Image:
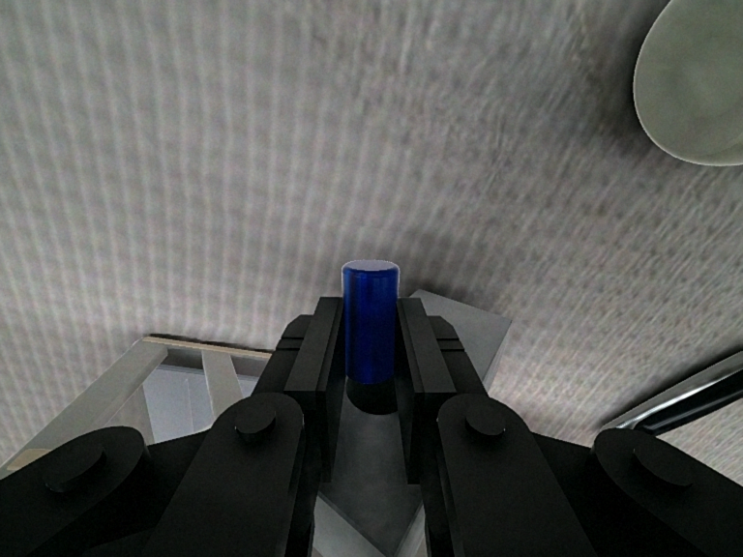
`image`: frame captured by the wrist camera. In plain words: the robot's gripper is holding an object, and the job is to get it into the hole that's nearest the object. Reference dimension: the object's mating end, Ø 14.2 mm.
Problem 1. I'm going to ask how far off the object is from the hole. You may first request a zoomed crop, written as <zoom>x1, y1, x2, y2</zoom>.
<zoom>250, 200, 530, 480</zoom>
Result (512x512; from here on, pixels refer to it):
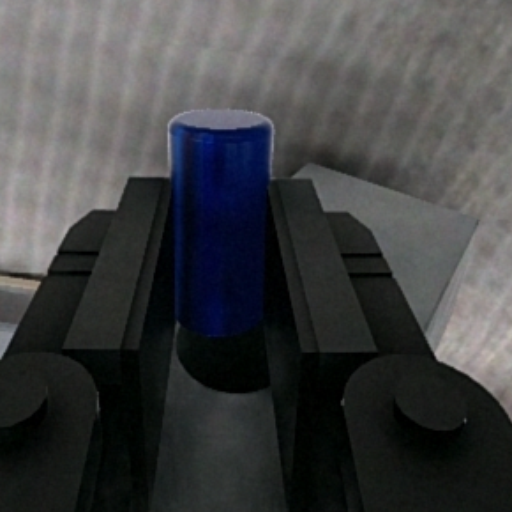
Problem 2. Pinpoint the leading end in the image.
[218, 309]
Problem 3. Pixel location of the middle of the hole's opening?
[235, 341]
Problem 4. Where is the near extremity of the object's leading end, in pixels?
[216, 337]
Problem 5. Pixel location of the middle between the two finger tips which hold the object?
[220, 258]
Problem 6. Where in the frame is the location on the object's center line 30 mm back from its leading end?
[220, 119]
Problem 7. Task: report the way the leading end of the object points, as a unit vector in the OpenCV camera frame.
[-0.01, 0.96, 0.27]
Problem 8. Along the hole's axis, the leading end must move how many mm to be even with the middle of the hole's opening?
7 mm
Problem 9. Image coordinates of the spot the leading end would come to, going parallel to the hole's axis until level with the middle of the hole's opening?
[217, 342]
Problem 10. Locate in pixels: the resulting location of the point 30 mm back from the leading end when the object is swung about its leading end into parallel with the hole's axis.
[224, 134]
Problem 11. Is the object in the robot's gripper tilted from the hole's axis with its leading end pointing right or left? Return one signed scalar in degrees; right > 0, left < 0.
1
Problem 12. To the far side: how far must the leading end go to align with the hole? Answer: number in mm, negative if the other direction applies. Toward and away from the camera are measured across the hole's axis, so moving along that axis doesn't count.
0
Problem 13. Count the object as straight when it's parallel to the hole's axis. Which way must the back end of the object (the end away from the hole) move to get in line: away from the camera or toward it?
Toward it
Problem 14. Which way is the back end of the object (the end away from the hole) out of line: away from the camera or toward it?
Away from the camera
